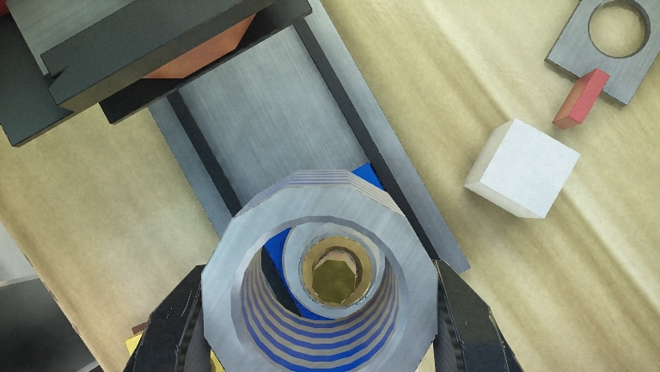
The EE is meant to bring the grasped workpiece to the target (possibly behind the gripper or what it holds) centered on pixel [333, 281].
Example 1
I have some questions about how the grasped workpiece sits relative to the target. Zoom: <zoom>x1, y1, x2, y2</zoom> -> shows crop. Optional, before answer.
<zoom>160, 52, 480, 372</zoom>
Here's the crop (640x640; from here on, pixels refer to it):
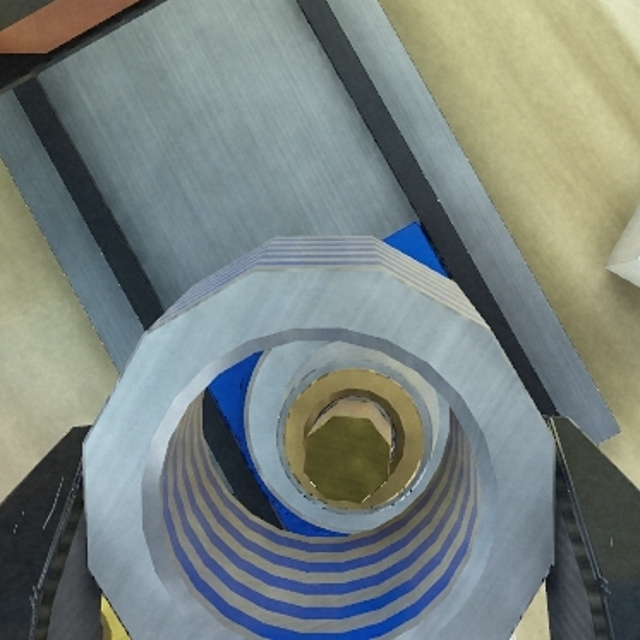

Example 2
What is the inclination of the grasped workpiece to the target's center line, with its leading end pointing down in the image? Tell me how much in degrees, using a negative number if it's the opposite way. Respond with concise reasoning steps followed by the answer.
Leading end at (325, 414)
30 mm back along its center line: (321, 469)
If it were straight, that would be at (312, 435)
The difference has a component of 35.0 px down in the image
At about 9.36 px/mm, that's 35.0 / 9.36 = 3.7 mm
Its tail end leans asin(3.7 / 30) = 7° that way, so its leading end points up in the image
Final answer: -7

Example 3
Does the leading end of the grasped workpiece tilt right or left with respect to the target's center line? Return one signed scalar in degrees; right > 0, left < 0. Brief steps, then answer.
Leading end at (325, 414)
30 mm back along its center line: (321, 469)
If it were straight, that would be at (312, 435)
The difference has a component of 8.7 px right
At about 9.29 px/mm, that's 8.7 / 9.29 = 0.9 mm
Its tail end leans asin(0.9 / 30) = 2° that way, so its leading end points left
Final answer: -2

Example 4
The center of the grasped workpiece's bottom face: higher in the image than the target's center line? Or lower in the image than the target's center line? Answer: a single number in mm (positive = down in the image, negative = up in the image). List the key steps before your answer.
Leading end at (325, 414), target at (347, 459)
Gap along the axis ≈ 5.8 mm
Pushed straight on, it lands at (327, 410)
Its miss has a component of 48.8 px up in the image
Scale that way ≈ 7.54 px/mm
Offset = 48.8 / 7.54 = 6.5 mm
Final answer: -6.5

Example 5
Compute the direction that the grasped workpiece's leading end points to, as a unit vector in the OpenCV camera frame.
[0.00, -0.09, 1.00]

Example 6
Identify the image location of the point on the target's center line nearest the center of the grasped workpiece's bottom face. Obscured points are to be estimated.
(345, 464)
